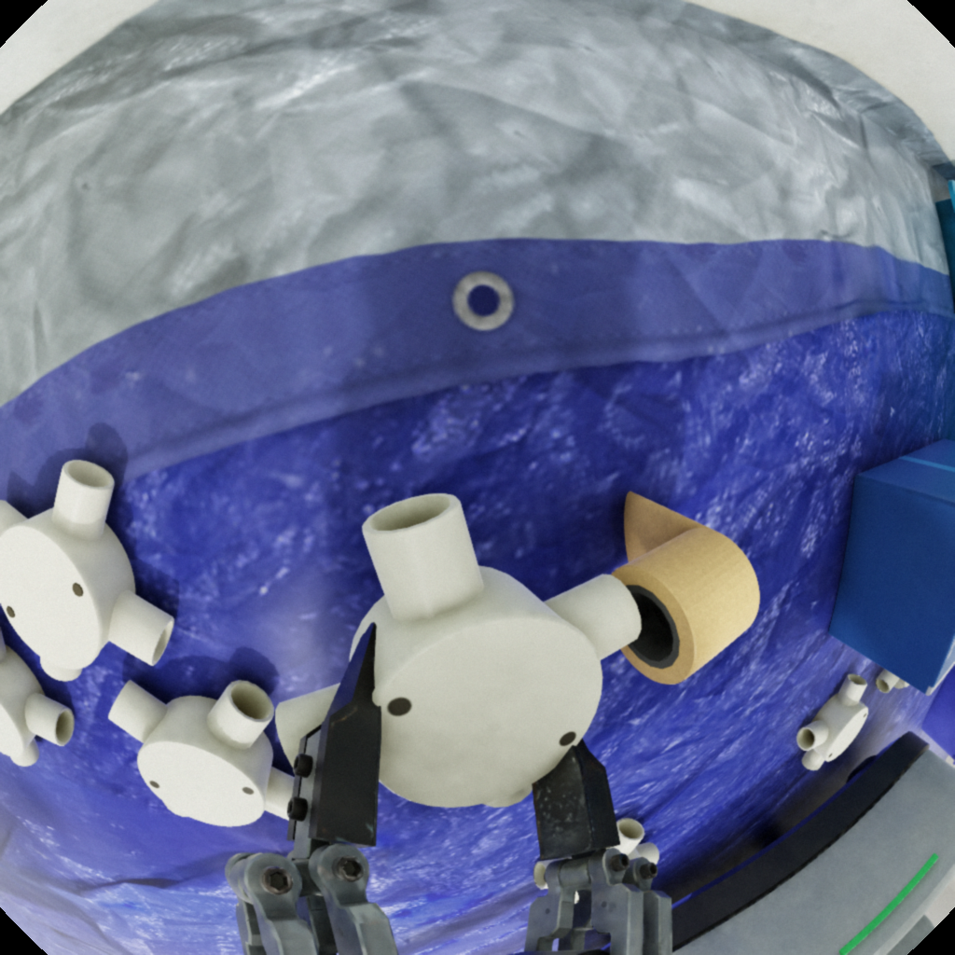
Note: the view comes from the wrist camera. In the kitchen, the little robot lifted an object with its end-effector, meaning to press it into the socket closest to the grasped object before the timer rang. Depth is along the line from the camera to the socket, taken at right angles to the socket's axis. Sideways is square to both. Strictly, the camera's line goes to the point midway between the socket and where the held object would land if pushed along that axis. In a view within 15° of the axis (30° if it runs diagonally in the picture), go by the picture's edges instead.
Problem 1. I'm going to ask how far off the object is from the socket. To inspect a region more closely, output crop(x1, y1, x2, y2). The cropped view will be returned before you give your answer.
crop(350, 410, 770, 830)
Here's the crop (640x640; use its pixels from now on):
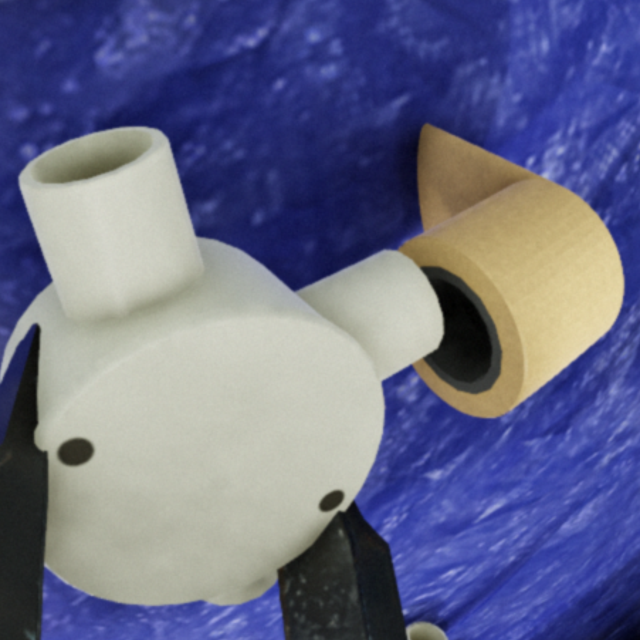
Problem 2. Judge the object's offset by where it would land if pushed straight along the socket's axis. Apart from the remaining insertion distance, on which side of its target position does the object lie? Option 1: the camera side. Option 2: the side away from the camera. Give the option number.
2
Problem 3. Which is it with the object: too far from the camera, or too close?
Too far from the camera, 1.4 mm.
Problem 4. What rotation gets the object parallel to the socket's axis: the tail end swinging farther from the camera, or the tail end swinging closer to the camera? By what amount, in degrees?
5° closer
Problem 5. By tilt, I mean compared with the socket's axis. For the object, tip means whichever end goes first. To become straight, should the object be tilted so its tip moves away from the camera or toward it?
It should be tilted so its tip moves away from the camera.
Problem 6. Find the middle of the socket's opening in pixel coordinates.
[449, 331]
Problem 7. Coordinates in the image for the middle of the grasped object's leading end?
[409, 300]
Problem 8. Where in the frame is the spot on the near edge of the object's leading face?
[432, 284]
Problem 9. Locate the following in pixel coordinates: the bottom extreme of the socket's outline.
[477, 382]
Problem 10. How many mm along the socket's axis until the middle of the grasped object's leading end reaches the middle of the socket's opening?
4.2 mm
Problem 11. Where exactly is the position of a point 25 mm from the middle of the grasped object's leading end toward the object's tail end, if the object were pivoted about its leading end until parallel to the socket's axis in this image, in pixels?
[314, 350]
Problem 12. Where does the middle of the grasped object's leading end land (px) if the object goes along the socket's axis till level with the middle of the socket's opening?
[423, 292]
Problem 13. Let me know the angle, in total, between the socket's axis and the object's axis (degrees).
5
